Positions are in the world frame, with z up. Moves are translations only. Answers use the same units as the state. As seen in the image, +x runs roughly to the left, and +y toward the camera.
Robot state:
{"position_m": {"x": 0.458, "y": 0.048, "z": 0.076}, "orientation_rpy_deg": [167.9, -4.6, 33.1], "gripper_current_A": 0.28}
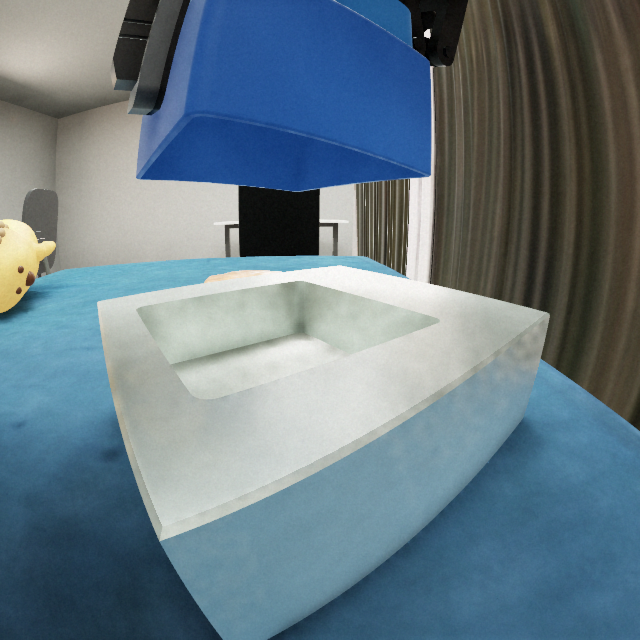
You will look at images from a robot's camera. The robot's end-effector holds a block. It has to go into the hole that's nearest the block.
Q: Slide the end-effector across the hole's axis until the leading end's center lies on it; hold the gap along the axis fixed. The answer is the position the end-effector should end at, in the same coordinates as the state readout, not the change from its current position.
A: {"x": 0.457, "y": 0.054, "z": 0.076}
